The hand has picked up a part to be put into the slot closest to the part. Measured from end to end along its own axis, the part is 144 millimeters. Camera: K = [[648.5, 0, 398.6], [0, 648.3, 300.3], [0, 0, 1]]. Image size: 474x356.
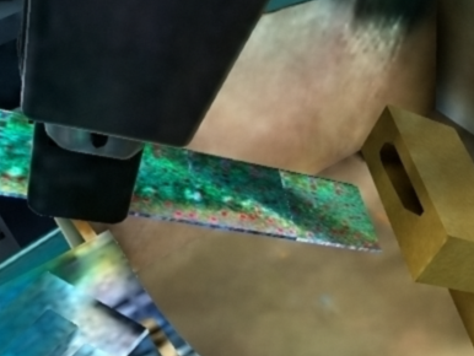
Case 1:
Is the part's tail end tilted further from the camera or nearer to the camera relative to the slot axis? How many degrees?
further, 1°
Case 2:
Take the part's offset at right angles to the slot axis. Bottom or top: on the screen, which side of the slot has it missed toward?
bottom
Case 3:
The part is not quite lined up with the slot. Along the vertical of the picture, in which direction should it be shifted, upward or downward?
Upward
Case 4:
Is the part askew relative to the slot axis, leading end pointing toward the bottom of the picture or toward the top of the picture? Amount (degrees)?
up, 3°
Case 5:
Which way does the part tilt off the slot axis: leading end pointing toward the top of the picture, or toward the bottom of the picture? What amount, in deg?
up, 3°
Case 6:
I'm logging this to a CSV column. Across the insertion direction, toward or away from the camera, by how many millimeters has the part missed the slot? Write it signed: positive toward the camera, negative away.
-9
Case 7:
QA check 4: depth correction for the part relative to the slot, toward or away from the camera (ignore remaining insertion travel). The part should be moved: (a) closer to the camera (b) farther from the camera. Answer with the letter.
a
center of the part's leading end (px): [365, 218]
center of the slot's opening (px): [399, 180]
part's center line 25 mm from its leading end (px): [294, 205]
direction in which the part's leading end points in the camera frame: [0.84, 0.09, 0.53]
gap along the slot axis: 3 mm
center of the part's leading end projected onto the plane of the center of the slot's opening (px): [373, 220]
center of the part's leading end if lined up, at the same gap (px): [391, 178]
